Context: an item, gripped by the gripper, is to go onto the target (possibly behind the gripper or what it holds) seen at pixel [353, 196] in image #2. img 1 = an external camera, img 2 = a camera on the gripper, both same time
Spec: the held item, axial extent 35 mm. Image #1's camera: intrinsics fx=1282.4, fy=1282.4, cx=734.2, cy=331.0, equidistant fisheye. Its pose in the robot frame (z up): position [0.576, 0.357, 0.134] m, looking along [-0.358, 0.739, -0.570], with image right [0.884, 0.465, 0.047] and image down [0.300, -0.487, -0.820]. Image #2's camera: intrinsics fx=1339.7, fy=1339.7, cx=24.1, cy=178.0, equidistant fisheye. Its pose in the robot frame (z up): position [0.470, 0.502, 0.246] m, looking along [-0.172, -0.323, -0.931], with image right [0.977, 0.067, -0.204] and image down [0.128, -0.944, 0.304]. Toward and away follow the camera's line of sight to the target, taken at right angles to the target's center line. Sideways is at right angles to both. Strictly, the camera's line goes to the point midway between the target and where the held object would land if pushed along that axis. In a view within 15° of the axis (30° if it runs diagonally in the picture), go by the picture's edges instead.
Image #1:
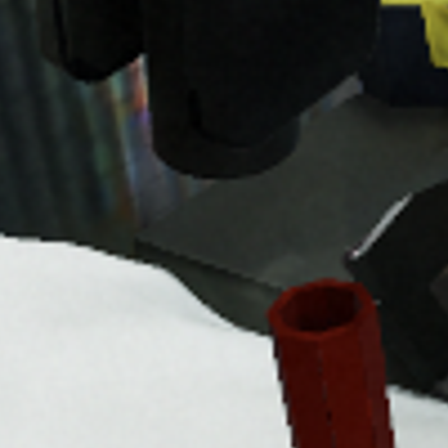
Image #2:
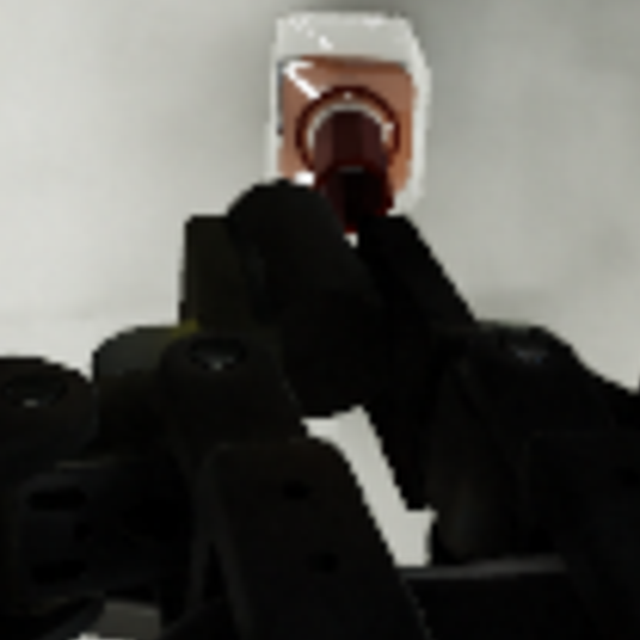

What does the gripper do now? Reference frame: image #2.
Tilt the item's back end 11° left and 4° to the near side, pivoting on its leading end. Shift the item 10.8 mm right and 0.9 mm to the far side. Then push it straight on.
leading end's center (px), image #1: [225, 135]
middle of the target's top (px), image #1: [320, 308]
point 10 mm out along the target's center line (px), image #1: [309, 232]
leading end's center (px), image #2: [278, 235]
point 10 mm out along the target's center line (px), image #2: [355, 218]
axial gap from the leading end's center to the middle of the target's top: 19.4 mm
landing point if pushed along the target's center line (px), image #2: [281, 191]
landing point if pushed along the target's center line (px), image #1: [251, 284]
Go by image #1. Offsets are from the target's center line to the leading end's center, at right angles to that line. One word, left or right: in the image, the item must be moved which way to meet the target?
right
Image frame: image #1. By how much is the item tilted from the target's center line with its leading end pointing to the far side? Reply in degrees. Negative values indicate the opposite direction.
+10
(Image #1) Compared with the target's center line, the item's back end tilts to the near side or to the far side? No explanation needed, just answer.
near side
